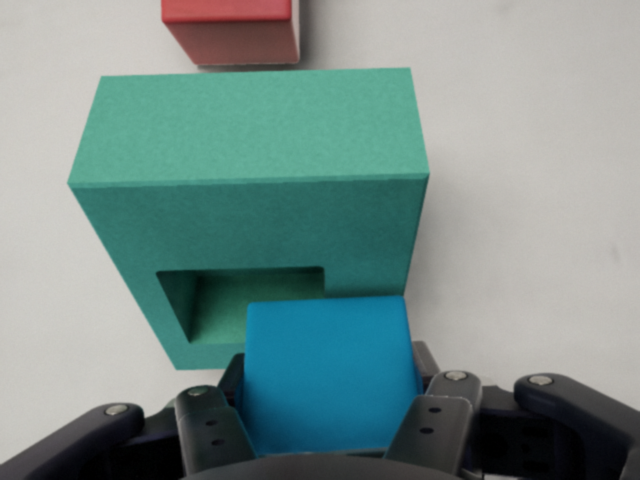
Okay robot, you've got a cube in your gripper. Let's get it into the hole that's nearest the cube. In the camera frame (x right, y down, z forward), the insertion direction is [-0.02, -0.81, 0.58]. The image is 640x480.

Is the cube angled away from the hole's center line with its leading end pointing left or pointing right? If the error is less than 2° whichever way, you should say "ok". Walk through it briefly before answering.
Leading end at [327, 335]
30 mm back along its center line: [331, 419]
If it were straight, that would be at [330, 421]
The difference has a component of 0.9 px right
At about 3.15 px/mm, that's 0.9 / 3.15 = 0.3 mm
Its tail end leans asin(0.3 / 30) = 1° that way, so its leading end points left
Final answer: ok
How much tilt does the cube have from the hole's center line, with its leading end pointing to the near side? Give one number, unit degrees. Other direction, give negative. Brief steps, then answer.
If it were straight, the cube would be seen about 64° from end-on
It's seen about 61° from end-on
Its tail end leans 64 - 61 = 3° to the near side, so its leading end points to the far side
Final answer: -3
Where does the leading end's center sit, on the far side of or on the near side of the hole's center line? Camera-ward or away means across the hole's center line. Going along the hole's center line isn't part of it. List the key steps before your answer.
Leading end at [327, 335], hole at [249, 309]
Gap along the axis ≈ 4.2 mm
Pushed straight in, it lands at [326, 324]
Its miss has a component of 15.2 px to the far side
Scale that way ≈ 1.36 px/mm
Offset = 15.2 / 1.36 = 11.2 mm
Final answer: Far side
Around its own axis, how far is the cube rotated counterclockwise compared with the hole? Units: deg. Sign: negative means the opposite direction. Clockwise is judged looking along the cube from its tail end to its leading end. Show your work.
Across its leading end, its midline runs from [256, 339] to [398, 332]
Matched to the hole, that would run from [256, 338] to [398, 332]
So it's rolled about 1° counterclockwise
Final answer: 1
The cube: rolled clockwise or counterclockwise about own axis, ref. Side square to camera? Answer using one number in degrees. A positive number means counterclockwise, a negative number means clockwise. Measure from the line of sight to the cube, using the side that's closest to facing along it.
0
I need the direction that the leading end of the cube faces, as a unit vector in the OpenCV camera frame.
[-0.04, -0.78, 0.63]
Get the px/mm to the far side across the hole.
1.4
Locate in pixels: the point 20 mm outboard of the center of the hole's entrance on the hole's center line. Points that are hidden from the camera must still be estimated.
[246, 366]
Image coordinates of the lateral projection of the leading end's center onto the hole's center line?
[249, 320]
